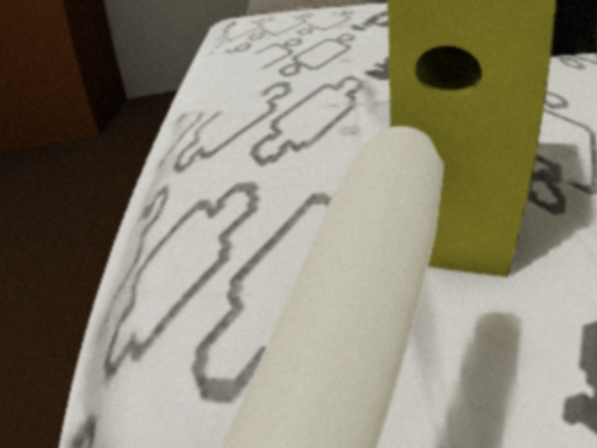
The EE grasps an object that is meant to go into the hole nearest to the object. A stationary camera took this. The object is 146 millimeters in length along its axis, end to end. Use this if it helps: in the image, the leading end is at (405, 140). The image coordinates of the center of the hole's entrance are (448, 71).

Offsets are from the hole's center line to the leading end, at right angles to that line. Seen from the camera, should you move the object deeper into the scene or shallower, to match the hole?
Deeper
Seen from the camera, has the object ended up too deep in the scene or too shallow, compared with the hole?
Too shallow
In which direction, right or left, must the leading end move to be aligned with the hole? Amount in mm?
Right, 2 mm
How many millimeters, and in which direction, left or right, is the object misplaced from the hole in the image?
2 mm, left
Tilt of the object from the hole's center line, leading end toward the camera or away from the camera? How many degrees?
Toward, 13°
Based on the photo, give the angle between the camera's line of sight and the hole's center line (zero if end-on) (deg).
20°
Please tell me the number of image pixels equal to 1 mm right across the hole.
4.9
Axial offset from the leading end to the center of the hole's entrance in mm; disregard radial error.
33 mm
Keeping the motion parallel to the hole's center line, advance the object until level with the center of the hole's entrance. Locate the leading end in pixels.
(438, 62)
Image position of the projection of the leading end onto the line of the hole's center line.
(421, 154)
